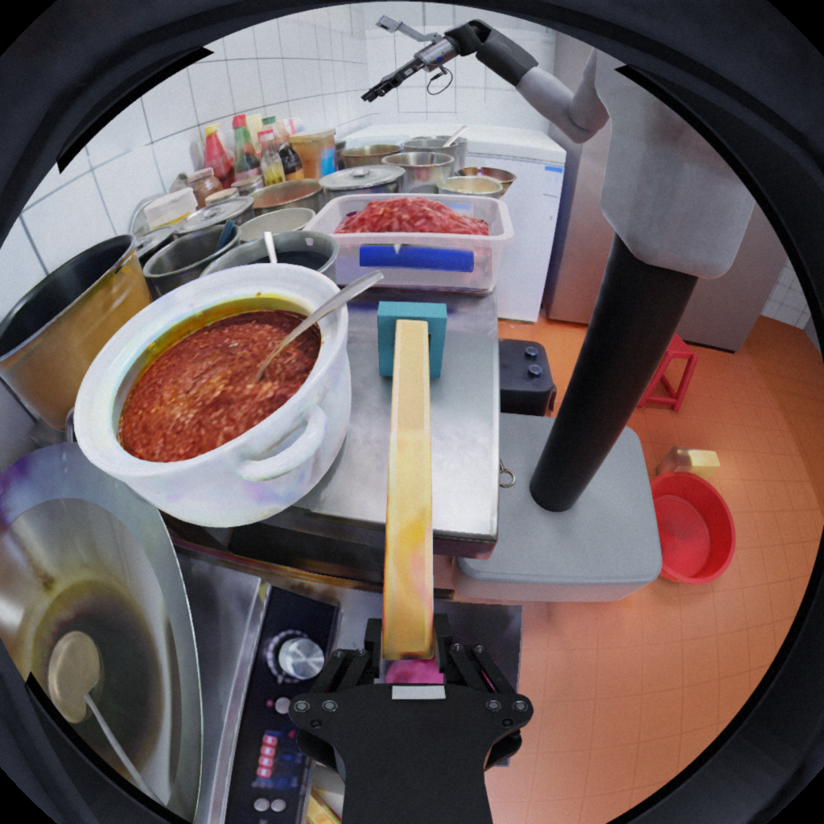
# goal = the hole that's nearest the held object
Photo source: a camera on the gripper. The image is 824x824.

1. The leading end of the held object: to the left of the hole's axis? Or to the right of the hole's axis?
left
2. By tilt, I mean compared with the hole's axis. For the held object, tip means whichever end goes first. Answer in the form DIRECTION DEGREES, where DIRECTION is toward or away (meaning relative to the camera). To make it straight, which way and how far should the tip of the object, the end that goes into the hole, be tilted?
away 5
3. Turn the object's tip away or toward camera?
away
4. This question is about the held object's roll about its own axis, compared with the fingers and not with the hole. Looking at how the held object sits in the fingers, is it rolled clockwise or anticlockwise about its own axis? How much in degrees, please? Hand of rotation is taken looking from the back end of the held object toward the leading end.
clockwise, 2°
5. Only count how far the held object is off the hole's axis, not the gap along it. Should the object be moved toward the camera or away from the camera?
away from the camera
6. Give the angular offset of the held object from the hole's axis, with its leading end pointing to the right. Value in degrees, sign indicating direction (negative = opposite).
-1
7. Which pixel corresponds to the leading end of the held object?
[411, 328]
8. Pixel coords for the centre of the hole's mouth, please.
[414, 343]
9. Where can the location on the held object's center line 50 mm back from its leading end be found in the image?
[410, 374]
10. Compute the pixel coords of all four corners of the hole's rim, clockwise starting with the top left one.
[399, 332], [431, 334], [429, 353], [398, 352]
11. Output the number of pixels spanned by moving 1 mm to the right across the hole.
1.2
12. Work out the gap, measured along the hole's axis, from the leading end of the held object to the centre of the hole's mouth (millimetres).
1.8 mm
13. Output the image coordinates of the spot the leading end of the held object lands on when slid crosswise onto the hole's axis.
[414, 344]
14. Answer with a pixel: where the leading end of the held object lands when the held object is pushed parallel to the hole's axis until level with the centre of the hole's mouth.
[411, 327]
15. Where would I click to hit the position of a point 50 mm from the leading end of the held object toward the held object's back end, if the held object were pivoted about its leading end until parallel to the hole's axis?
[409, 370]
